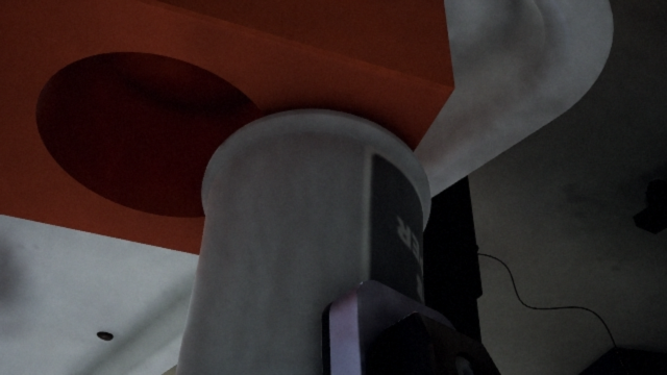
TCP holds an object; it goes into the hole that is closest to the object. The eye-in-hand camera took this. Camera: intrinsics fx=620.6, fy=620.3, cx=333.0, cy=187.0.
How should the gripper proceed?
Tilt the object's back end 8.9 degrees farther from the camera, pivoting on its leading end. Move the object 33.1 mm left and 1.8 mm closer to the camera. Then push it straight in.
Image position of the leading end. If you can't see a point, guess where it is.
(316, 200)
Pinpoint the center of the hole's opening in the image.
(160, 146)
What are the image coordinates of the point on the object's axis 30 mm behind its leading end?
(307, 318)
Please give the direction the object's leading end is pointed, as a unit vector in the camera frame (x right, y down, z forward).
[0.03, -0.66, 0.75]
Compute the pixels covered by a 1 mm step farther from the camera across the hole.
3.3
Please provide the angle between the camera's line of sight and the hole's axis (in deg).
49.6 degrees
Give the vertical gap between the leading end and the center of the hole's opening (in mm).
5.2 mm
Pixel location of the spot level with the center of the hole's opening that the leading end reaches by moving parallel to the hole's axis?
(317, 180)
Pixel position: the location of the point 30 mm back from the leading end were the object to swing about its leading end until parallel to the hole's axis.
(307, 333)
